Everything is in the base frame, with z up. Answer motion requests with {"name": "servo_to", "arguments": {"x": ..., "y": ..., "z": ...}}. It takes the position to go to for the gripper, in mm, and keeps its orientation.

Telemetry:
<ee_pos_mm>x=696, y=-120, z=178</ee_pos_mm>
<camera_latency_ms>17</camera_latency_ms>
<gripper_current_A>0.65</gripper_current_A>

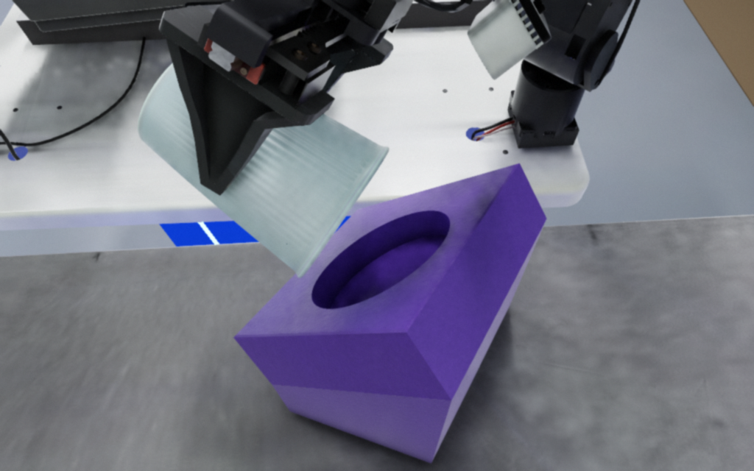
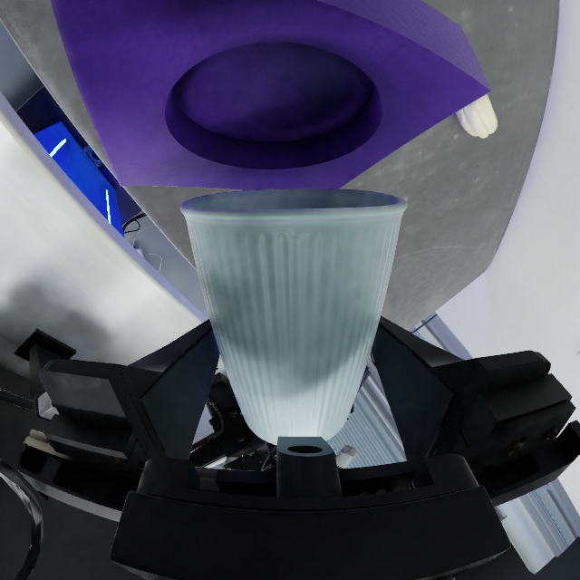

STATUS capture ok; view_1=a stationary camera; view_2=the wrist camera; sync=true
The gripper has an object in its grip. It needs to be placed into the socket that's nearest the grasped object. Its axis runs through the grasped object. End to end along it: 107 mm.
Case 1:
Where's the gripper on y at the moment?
-120 mm
